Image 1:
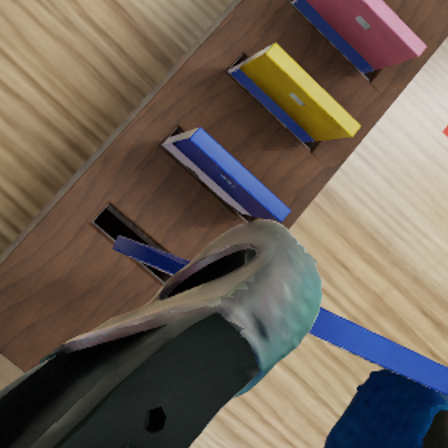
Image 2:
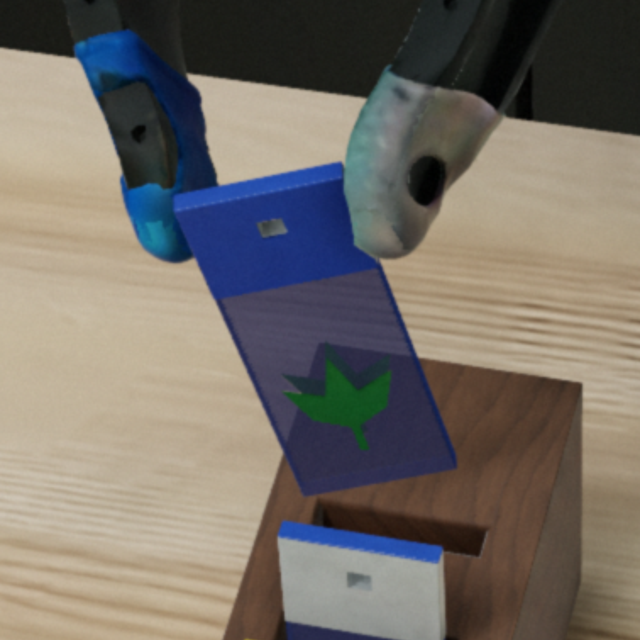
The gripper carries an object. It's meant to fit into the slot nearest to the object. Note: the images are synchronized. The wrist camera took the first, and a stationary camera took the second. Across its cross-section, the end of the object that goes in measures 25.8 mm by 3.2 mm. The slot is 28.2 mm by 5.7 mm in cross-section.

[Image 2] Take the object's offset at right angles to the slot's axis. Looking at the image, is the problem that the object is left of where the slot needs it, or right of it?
It's left of it.

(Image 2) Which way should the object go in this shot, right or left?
It should go right.

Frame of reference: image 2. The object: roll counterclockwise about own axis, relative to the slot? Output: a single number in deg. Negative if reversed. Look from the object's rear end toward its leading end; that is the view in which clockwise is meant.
+16

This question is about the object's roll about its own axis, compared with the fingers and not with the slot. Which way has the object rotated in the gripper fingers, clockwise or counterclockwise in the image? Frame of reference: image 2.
Counterclockwise

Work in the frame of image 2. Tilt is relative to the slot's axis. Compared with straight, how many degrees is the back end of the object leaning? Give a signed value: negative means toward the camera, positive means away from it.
-3°

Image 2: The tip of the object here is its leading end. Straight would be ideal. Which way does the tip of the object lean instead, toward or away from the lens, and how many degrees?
Away from the lens, 3°

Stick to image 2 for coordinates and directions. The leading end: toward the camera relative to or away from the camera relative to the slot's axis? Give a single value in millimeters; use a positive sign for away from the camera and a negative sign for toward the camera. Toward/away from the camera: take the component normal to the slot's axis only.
+0.1

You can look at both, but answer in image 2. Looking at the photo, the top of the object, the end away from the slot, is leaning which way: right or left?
left

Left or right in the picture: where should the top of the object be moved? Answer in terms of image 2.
Right
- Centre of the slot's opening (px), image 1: (146, 253)
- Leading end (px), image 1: (166, 265)
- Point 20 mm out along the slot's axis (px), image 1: (159, 262)
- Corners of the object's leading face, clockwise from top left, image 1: (118, 234), (218, 280), (212, 294), (111, 248)
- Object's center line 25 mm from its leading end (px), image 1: (215, 284)
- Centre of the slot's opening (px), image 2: (400, 527)
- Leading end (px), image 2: (379, 476)
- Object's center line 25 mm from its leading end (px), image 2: (341, 386)
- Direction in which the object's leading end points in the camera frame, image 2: [0.28, 0.55, 0.79]
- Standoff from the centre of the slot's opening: 13.4 mm
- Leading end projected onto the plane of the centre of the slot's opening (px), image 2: (382, 527)
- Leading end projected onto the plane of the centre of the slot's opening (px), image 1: (157, 258)

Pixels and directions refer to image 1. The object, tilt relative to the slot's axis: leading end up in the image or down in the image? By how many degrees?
2 degrees up

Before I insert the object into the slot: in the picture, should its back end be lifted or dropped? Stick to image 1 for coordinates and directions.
Lifted
